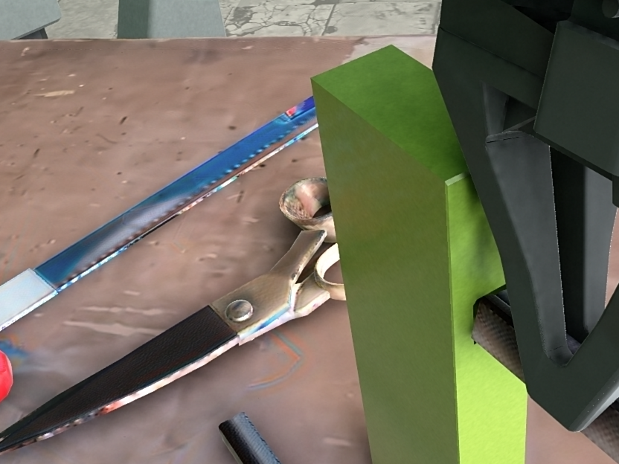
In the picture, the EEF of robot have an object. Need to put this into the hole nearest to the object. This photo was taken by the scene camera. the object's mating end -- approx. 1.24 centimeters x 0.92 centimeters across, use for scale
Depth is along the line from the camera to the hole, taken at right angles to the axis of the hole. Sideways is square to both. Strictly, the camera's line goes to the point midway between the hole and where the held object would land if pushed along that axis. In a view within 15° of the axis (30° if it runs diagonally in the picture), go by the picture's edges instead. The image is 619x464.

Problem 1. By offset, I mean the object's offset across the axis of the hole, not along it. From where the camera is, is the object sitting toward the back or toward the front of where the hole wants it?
front
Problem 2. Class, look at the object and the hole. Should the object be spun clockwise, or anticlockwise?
anticlockwise
